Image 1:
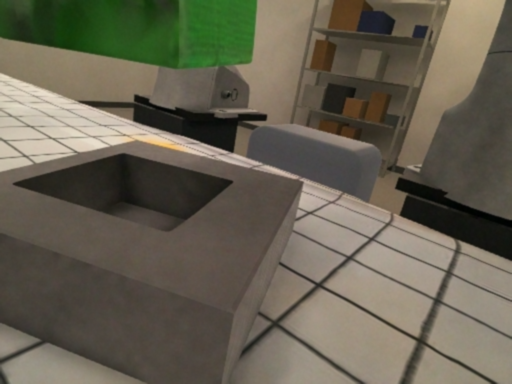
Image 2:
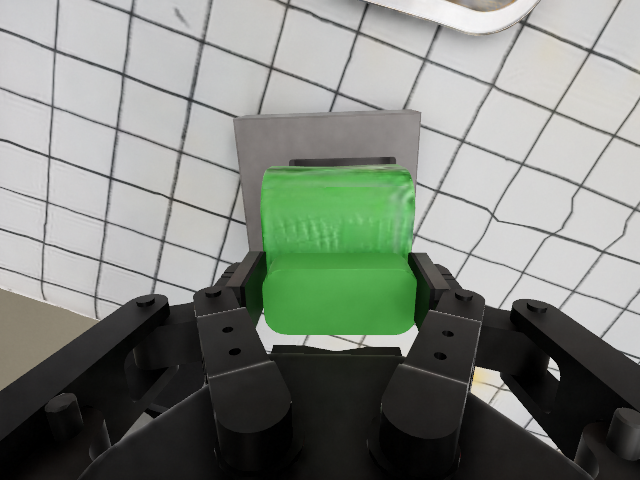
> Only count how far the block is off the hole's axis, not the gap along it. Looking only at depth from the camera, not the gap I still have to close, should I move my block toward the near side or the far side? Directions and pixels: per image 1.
Toward the far side.
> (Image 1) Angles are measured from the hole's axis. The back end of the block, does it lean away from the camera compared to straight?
No
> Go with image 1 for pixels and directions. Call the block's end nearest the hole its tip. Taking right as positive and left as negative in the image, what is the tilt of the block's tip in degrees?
4°
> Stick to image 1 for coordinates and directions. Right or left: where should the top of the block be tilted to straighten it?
right
